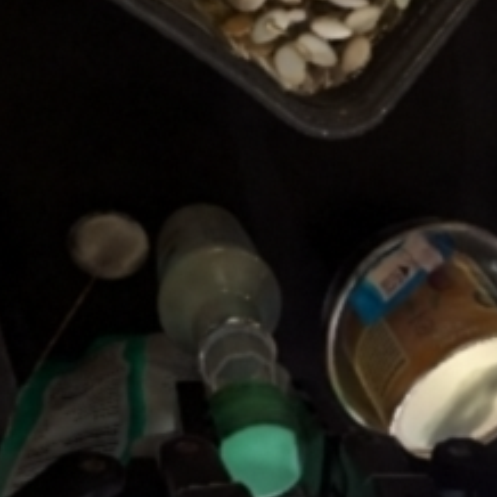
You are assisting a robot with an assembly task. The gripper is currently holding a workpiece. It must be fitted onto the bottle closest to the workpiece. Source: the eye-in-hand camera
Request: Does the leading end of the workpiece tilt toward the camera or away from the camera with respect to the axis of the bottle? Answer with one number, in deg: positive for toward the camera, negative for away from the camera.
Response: +5

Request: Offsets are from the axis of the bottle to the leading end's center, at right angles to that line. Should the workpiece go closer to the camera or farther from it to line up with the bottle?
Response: Farther

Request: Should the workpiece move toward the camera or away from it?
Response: away

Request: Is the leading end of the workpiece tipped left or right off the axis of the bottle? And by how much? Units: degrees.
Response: 0°
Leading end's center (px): [245, 419]
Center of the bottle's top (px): [244, 382]
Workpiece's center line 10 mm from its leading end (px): [252, 442]
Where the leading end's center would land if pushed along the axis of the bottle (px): [234, 376]
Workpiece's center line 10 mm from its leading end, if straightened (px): [251, 439]
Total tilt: 5°
